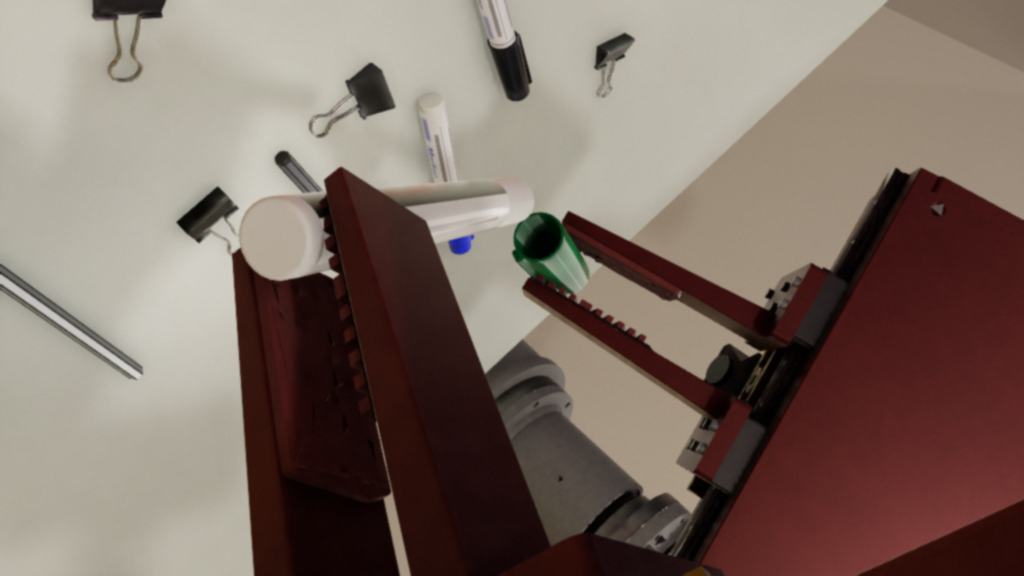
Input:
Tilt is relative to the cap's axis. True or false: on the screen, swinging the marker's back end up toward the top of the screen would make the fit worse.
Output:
False
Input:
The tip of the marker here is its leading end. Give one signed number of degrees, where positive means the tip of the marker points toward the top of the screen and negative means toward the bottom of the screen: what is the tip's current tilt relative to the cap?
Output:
23
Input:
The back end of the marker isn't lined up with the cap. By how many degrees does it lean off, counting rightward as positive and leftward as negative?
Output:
-2°
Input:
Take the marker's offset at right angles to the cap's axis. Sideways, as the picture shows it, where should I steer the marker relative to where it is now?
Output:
Further right
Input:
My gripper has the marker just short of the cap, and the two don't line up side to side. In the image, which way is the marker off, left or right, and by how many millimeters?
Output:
Left, 3.2 mm
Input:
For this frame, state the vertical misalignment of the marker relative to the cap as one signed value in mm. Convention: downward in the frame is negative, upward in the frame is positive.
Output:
+6.3 mm
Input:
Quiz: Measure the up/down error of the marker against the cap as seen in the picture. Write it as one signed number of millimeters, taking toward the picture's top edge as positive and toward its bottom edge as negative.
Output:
+6.3 mm
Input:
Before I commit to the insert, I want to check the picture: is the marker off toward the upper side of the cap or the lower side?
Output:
It's off toward the upper side in the picture.
